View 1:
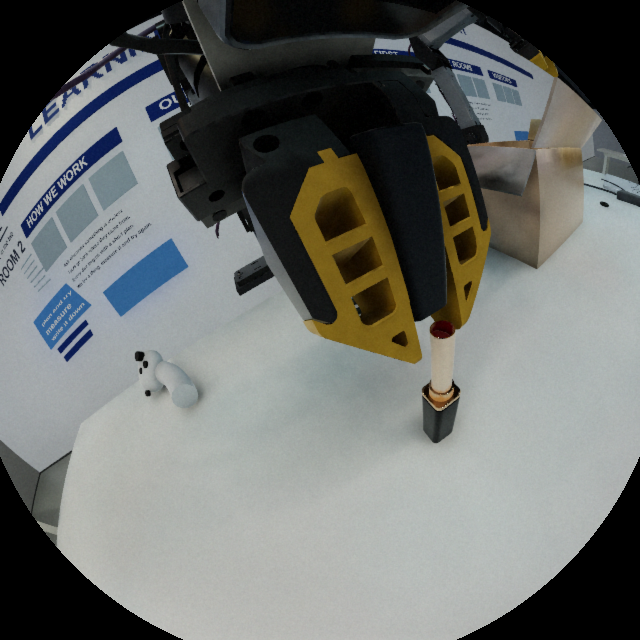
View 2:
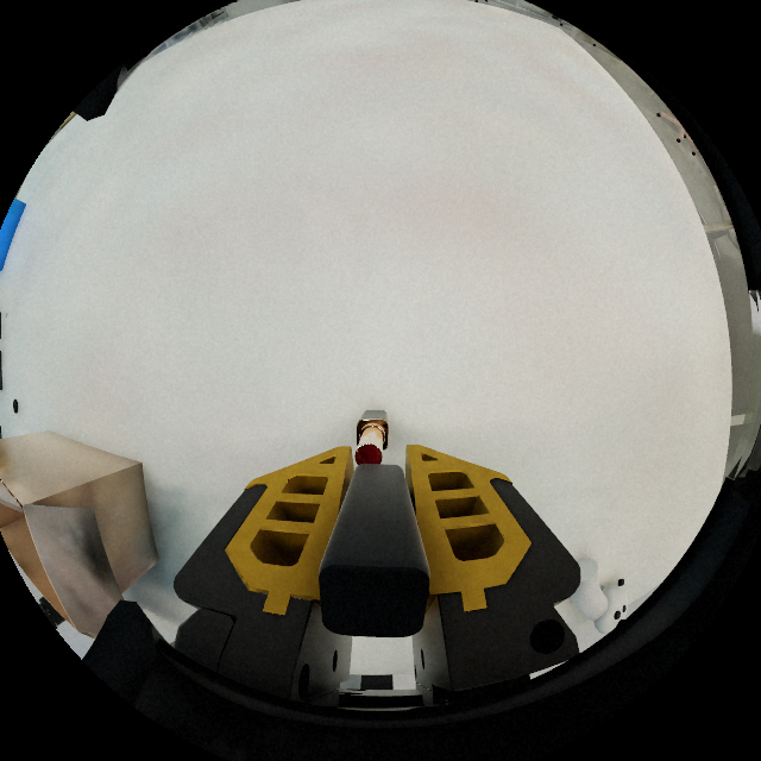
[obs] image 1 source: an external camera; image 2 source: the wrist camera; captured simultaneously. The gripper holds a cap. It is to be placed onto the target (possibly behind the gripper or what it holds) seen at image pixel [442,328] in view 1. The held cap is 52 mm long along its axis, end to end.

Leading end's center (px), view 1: (419, 301)
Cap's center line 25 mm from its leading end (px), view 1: (409, 229)
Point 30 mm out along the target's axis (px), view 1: (436, 245)
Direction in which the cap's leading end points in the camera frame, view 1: [0.33, 0.73, 0.60]
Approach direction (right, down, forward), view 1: [0.35, 0.74, 0.57]
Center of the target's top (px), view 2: (368, 456)
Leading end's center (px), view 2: (378, 487)
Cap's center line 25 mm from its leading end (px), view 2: (377, 523)
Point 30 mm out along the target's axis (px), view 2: (362, 490)
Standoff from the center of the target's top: 9.7 mm
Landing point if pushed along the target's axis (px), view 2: (379, 476)
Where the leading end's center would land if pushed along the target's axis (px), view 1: (421, 323)
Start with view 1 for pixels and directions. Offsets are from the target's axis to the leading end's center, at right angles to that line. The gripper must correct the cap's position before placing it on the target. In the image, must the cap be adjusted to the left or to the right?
To the right
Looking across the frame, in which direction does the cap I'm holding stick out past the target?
To the left.
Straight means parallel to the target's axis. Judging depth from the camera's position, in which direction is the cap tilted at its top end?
Toward the camera's position
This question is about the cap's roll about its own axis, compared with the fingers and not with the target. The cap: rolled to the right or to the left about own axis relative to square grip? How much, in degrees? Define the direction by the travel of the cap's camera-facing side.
3 degrees left
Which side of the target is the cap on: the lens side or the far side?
the far side
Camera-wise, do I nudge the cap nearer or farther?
nearer
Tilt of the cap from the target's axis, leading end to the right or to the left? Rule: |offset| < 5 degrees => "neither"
neither
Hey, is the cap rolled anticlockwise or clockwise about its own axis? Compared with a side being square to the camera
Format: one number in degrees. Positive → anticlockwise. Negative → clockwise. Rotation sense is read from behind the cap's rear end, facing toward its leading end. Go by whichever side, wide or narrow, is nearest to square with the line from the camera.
36
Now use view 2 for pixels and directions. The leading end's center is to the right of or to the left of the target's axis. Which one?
Right
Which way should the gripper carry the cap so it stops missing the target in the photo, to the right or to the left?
It should carry it to the left.
